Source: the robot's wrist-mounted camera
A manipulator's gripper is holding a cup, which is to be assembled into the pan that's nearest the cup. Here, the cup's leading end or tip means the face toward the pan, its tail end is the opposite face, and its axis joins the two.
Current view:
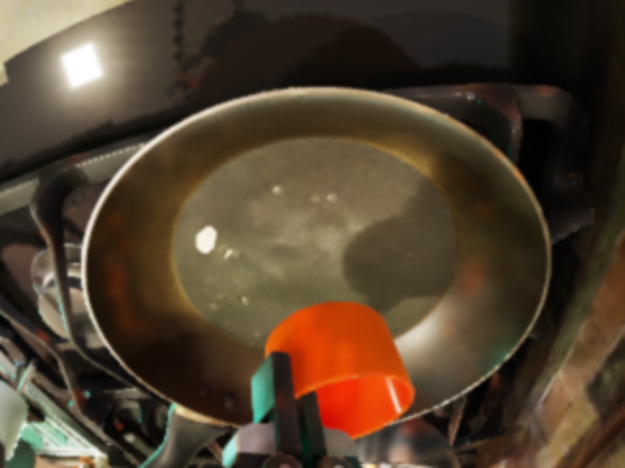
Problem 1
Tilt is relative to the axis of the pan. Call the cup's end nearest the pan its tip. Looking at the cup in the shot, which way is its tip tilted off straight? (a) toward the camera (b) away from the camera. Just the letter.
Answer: a

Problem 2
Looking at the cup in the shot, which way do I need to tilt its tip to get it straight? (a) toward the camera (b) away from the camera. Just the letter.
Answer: b

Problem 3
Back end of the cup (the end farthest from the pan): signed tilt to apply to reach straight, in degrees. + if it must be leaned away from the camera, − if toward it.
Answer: -2°

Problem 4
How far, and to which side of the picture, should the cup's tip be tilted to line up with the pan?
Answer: 9° to the right

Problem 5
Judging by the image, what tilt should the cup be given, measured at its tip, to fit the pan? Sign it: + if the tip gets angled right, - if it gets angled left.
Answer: 9°

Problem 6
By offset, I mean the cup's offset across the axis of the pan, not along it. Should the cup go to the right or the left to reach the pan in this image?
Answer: The left

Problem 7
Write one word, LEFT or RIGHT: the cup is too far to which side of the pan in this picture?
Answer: RIGHT
